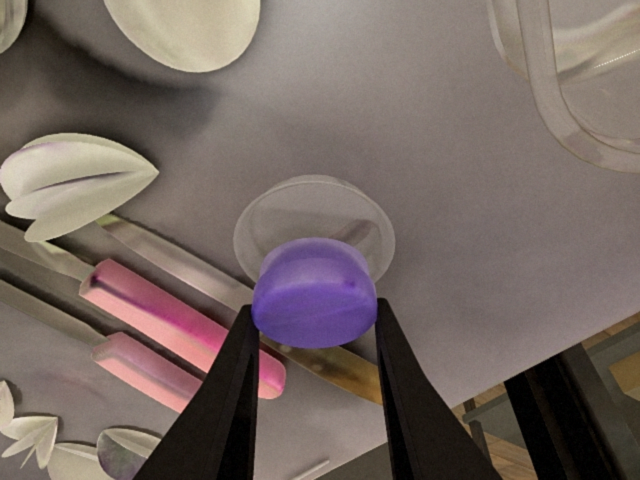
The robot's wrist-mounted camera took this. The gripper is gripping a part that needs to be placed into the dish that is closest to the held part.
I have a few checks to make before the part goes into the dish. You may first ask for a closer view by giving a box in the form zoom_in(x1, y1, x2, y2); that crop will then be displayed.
zoom_in(130, 120, 420, 410)
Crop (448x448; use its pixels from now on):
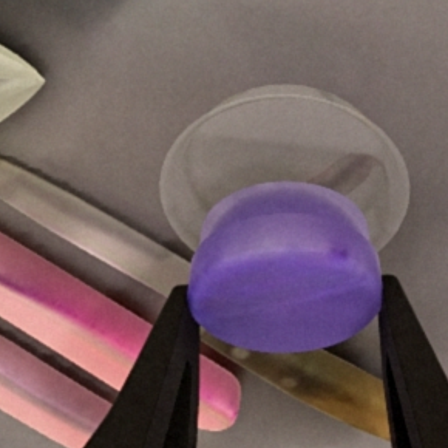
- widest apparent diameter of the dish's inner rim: 235 px
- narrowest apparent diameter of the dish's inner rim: 175 px
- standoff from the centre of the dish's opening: 13 mm
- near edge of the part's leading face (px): (287,180)
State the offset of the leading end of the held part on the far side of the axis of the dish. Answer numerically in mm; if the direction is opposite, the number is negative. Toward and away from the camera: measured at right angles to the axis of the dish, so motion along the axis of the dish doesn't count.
0
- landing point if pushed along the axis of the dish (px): (286,198)
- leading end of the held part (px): (284,237)
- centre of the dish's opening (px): (284,199)
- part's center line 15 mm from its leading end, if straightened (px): (283,288)
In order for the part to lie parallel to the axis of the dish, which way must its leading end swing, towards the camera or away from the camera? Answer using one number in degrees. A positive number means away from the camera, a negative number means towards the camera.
7
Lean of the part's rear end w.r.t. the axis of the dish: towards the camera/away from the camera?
away
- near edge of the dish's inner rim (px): (287,99)
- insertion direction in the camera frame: [0.01, -0.65, 0.76]
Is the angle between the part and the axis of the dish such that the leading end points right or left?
left
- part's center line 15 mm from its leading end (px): (285,293)
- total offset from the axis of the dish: 0 mm
